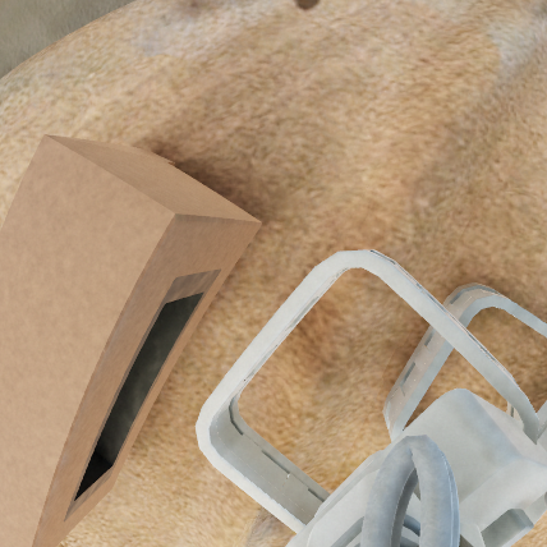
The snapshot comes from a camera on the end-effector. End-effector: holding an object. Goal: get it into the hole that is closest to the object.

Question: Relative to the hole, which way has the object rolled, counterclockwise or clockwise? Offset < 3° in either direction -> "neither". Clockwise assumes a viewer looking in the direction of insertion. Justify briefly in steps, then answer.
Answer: Across its leading end, its midline runs from (208, 405) to (337, 249)
Matched to the hole, that would run from (208, 406) to (338, 249)
So it's rolled about 1° counterclockwise
Final answer: neither

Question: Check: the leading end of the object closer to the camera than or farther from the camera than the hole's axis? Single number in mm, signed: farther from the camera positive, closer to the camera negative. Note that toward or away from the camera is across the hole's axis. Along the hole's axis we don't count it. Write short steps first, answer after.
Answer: Leading end at (267, 330), hole at (132, 398)
Gap along the axis ≈ 26.6 mm
Pushed straight in, it lands at (194, 280)
Its miss has a component of 17.4 px closer to the camera
Scale that way ≈ 0.85 px/mm
Offset = 17.4 / 0.85 = 20.5 mm
Final answer: -20.5

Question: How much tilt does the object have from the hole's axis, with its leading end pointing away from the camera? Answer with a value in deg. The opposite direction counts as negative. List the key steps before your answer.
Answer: If it were straight, the object would be seen about 83° from end-on
It's seen about 84° from end-on
Its back end leans 84 - 83 = 1° farther from the camera, so its leading end points closer to the camera
Final answer: -1

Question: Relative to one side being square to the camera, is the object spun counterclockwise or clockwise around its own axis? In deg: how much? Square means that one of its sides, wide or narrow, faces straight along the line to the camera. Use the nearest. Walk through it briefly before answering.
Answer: Across its leading end, its midline runs from (208, 405) to (337, 249)
Square to the camera, that would run from (199, 412) to (339, 253)
So it's rolled about 18° counterclockwise
Final answer: 18° counterclockwise

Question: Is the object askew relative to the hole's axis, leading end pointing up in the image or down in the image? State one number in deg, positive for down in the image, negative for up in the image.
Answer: -5

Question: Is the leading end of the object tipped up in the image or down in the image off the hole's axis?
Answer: Up

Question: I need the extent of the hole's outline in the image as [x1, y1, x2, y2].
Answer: [73, 291, 204, 502]

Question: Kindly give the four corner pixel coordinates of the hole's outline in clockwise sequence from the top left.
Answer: (165, 303), (204, 291), (113, 465), (73, 502)
